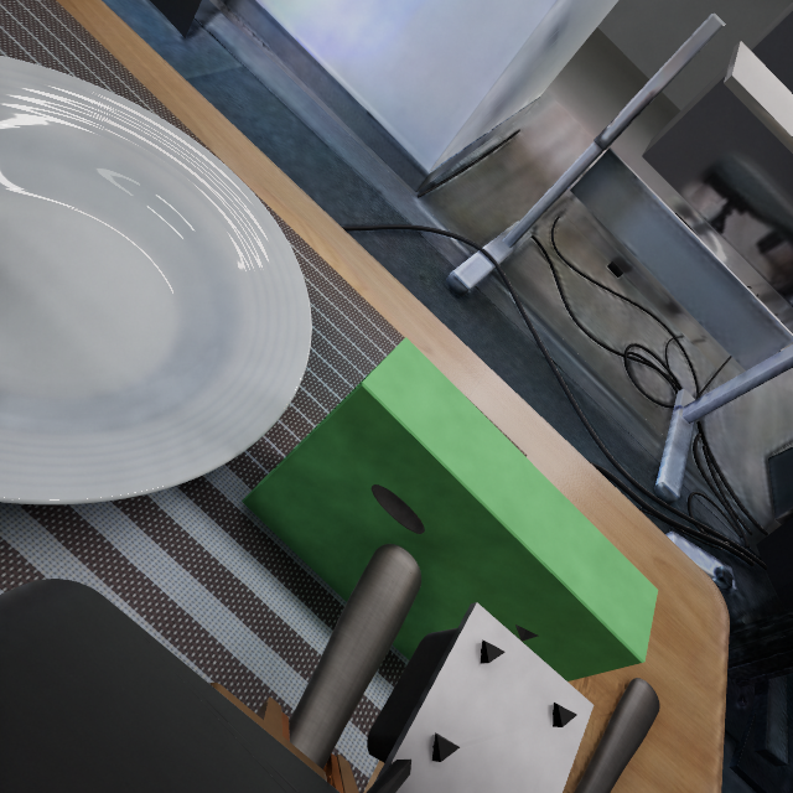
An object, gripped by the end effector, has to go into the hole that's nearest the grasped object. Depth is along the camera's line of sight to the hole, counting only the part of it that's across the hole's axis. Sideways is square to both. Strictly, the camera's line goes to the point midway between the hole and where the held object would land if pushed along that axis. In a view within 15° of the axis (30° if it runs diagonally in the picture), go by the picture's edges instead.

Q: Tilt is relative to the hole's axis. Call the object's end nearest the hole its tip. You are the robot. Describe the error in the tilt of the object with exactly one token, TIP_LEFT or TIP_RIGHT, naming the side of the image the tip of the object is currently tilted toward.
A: TIP_LEFT

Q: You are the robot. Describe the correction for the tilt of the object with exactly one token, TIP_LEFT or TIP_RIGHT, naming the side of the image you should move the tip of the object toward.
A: TIP_RIGHT

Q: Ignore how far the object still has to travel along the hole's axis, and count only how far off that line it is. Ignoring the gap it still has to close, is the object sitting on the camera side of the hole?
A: No

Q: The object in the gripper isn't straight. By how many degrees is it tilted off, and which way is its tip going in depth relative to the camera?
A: 2°, tip away from the camera

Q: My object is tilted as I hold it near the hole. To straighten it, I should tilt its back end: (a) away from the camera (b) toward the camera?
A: a

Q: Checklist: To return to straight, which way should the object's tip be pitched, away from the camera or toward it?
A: The tip should be pitched 2° toward the camera.

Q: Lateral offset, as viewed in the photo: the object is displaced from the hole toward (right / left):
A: Right

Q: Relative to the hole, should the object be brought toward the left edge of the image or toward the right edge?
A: It should be brought toward the left edge.
